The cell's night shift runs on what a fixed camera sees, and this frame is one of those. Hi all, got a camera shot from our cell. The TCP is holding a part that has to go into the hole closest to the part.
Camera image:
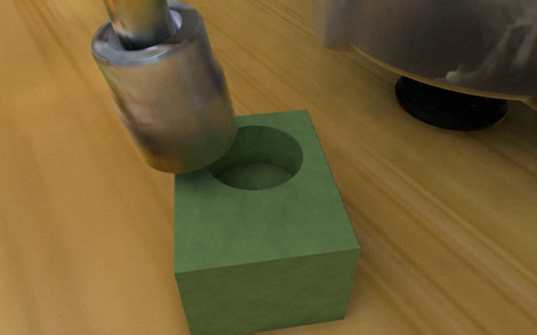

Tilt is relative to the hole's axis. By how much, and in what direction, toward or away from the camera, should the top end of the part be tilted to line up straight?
4.6° away from the camera
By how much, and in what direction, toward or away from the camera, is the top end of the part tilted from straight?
4.6° toward the camera
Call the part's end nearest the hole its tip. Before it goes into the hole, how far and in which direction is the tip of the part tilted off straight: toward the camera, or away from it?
4.6° away from the camera
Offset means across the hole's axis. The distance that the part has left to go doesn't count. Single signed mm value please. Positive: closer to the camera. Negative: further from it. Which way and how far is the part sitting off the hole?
2
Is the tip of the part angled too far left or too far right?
Too far right
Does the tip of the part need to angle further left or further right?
Further left
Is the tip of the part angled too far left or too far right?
Too far right
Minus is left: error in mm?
-20 mm
